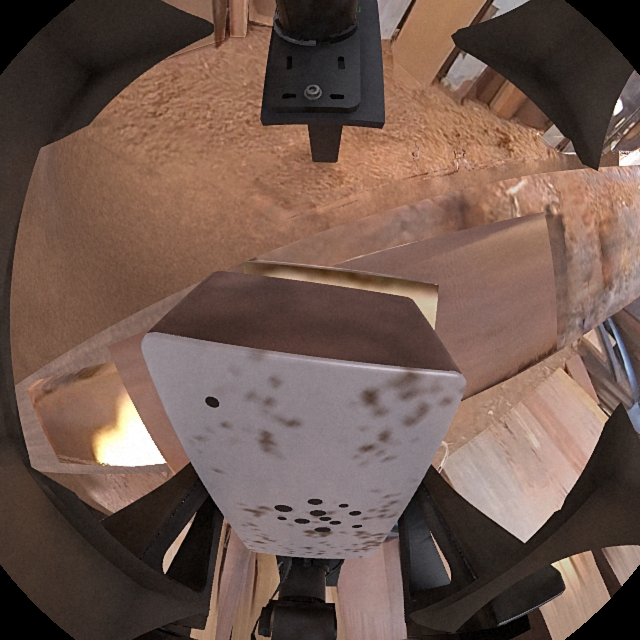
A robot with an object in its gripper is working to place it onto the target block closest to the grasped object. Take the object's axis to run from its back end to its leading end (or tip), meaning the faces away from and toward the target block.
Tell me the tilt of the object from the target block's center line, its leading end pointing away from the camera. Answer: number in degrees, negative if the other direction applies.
-13

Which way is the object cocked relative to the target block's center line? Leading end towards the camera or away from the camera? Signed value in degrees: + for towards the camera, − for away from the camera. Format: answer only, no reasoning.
13

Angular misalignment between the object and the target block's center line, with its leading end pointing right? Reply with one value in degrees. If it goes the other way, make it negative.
0

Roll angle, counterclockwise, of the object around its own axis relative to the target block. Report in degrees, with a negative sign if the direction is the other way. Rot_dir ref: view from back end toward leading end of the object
-1

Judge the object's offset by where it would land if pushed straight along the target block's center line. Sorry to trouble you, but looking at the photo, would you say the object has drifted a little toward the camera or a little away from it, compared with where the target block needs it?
toward

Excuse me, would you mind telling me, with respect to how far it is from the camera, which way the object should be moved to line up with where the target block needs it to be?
Farther from the camera

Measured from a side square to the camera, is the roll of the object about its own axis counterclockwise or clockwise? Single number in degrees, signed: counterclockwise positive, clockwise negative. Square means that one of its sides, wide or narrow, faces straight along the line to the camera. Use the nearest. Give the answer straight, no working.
2

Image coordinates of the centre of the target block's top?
(339, 396)

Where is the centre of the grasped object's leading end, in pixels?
(311, 431)

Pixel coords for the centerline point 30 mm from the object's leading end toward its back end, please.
(308, 498)

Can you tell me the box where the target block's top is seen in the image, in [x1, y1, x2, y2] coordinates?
[242, 264, 439, 480]

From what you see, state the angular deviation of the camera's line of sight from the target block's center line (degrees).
30 degrees

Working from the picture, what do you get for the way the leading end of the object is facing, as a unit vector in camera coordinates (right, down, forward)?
[0.02, -0.46, 0.89]

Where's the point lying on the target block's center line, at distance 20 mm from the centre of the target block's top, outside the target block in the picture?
(341, 416)

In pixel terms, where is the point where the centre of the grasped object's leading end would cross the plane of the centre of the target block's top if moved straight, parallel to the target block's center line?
(315, 383)
